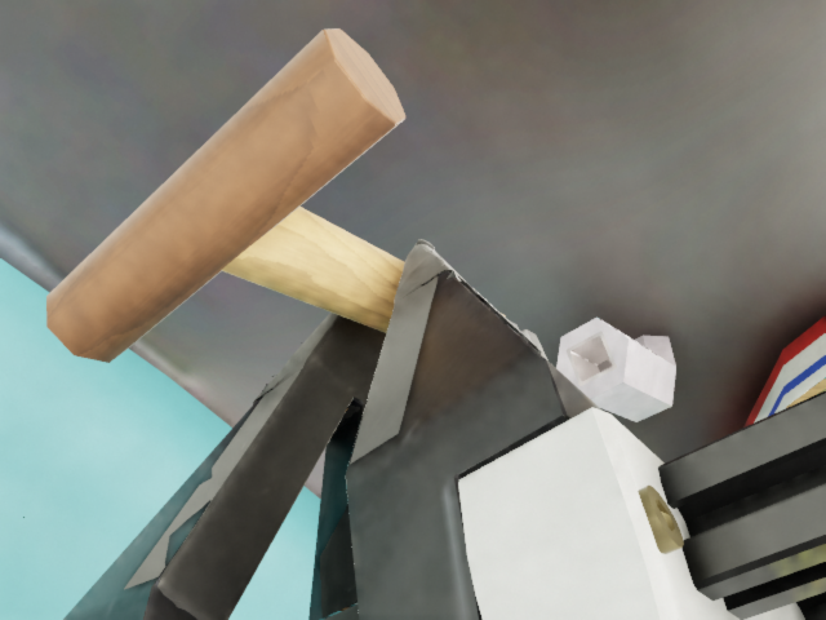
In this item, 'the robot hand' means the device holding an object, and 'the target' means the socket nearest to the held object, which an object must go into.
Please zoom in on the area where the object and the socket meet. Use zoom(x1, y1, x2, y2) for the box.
zoom(480, 290, 670, 480)
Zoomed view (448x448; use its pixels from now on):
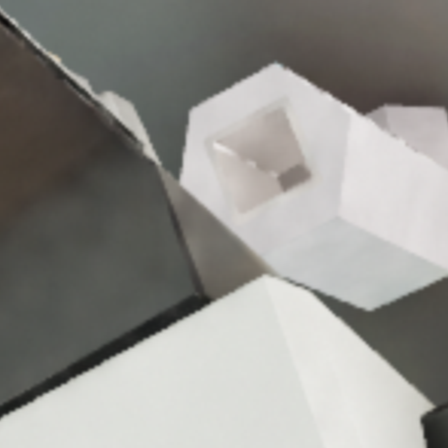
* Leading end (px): (126, 166)
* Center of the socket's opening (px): (261, 160)
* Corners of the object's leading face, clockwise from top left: (82, 152), (142, 117), (171, 180), (109, 215)
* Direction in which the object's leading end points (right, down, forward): [0.58, 0.26, 0.77]

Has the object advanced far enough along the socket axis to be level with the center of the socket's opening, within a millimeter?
No
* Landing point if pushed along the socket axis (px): (262, 227)

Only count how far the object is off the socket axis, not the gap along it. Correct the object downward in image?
No

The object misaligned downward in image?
Yes

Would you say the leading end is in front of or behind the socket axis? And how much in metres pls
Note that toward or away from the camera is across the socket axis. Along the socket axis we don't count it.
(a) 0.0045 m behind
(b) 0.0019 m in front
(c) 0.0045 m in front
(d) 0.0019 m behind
c

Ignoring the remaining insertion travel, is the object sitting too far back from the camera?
No.
